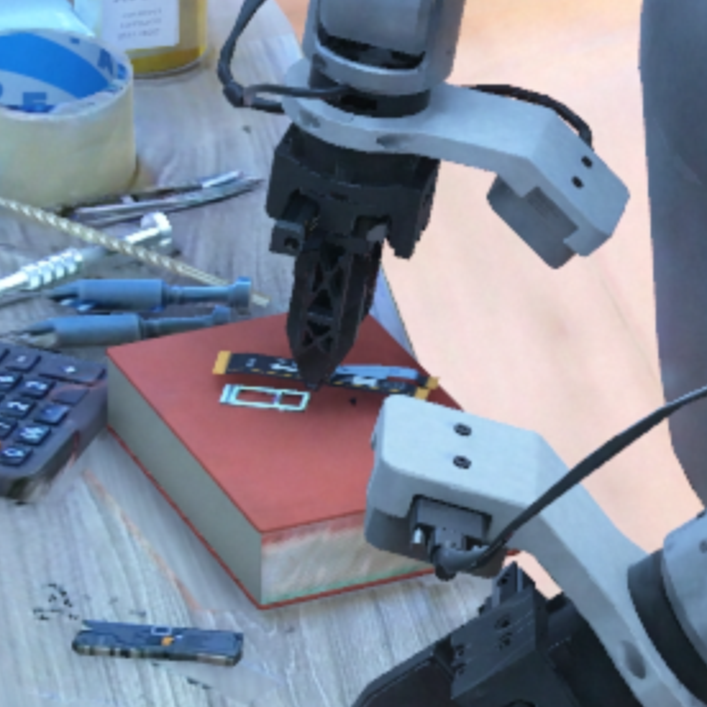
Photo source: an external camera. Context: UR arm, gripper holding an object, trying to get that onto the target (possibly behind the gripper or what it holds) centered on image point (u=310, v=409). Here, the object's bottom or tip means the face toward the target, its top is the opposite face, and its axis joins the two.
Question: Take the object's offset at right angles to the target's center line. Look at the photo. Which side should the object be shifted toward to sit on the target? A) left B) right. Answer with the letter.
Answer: A
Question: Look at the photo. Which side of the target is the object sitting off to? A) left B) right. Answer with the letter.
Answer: B
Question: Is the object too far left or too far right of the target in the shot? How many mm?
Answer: Right, 5.1 mm
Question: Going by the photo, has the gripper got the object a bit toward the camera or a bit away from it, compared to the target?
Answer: A bit away from the camera, 8.8 mm.
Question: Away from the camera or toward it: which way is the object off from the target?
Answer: away
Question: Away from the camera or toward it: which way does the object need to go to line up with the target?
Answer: toward
